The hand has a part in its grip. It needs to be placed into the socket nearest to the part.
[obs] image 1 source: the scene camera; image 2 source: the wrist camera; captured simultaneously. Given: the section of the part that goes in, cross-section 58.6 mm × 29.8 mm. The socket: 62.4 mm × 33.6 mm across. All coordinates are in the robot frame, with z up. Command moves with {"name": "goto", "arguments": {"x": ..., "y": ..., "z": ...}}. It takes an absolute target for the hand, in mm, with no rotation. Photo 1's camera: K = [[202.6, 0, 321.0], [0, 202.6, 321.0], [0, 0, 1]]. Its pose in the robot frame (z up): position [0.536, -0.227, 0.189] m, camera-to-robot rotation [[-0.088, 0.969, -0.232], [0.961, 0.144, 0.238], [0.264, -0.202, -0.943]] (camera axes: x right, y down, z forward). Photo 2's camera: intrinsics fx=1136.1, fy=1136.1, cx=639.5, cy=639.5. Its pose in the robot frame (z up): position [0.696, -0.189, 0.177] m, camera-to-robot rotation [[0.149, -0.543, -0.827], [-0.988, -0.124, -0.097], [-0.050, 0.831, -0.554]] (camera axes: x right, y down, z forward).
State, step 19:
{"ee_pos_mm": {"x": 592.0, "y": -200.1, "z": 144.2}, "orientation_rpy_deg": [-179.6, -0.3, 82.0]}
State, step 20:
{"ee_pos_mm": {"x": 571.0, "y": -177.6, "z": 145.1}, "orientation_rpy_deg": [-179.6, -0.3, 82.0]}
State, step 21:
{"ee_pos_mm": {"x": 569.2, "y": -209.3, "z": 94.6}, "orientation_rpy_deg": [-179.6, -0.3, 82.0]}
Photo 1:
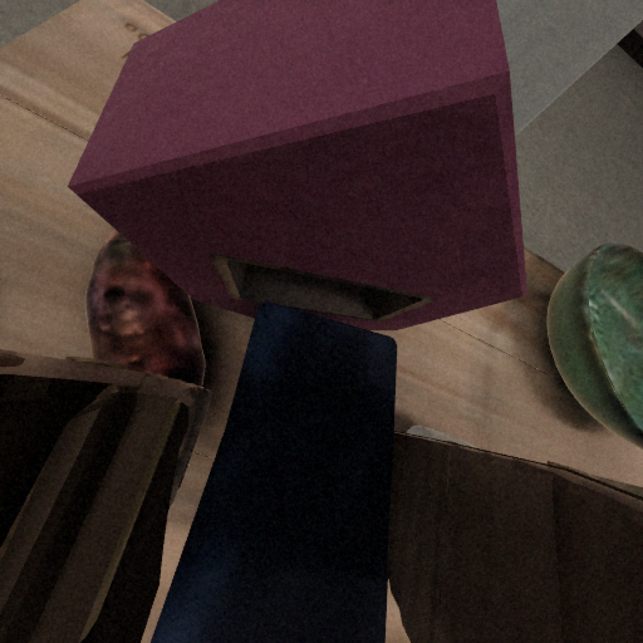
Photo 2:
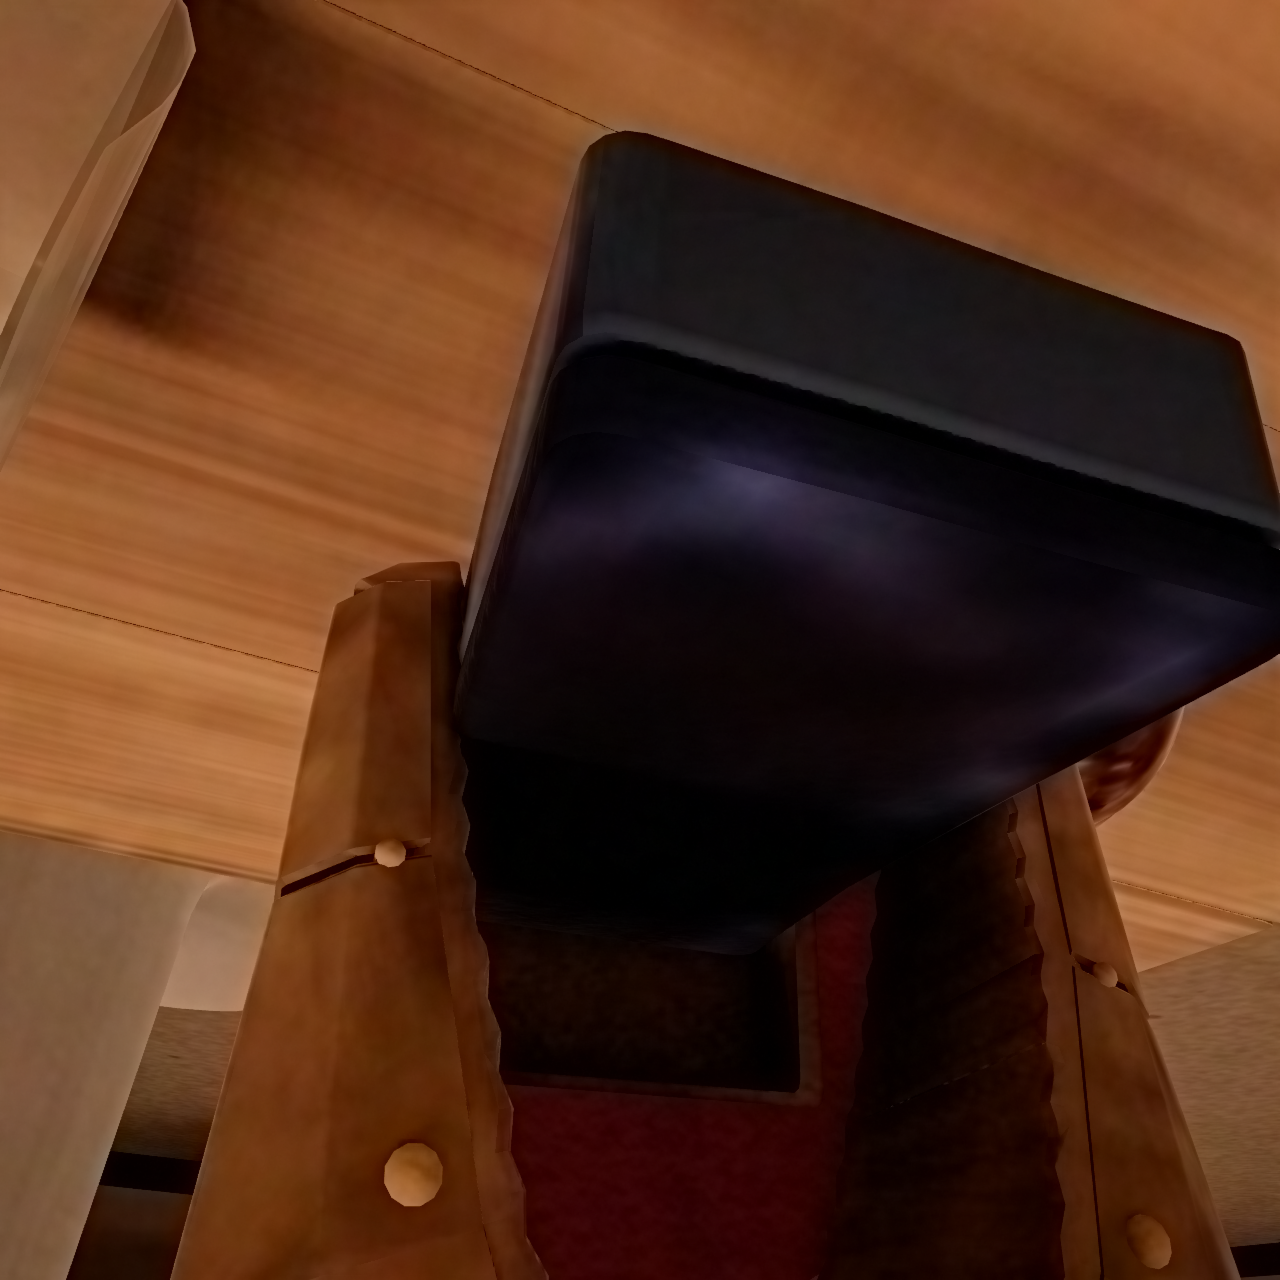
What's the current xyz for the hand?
{"x": 569.2, "y": -209.3, "z": 94.6}
